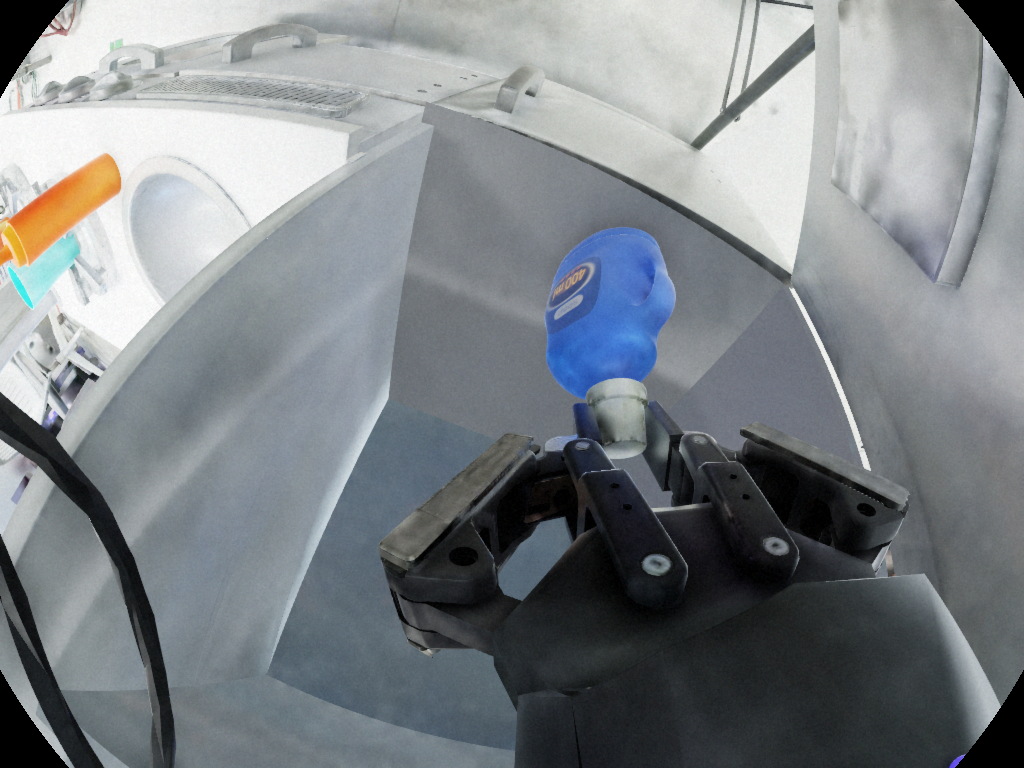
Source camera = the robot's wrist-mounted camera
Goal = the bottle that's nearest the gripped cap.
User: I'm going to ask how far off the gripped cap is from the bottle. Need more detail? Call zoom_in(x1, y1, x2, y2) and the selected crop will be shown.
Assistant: zoom_in(540, 340, 680, 480)
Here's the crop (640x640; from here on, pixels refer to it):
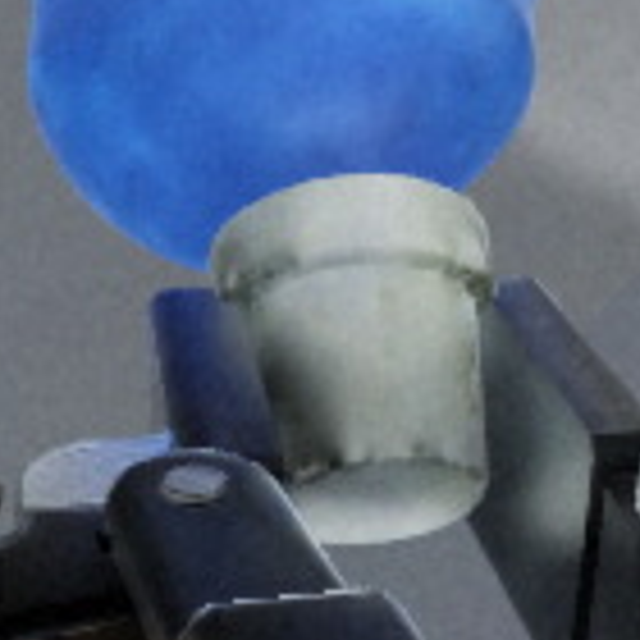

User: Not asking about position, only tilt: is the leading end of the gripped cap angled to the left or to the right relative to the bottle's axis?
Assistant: Left

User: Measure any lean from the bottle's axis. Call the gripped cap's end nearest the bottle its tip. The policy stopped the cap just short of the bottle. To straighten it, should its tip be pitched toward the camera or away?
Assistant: Its tip should be pitched away from the camera.

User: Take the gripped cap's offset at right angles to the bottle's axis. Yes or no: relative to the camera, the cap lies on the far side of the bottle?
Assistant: No

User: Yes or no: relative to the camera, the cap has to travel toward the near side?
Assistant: No
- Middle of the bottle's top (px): [288, 214]
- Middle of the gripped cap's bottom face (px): [347, 248]
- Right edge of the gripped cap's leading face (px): [485, 238]
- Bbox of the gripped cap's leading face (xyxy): [208, 171, 486, 315]
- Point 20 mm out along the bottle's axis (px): [275, 380]
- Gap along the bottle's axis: 7.6 mm
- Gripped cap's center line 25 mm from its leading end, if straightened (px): [335, 476]
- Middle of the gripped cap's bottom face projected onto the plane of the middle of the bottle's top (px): [349, 187]
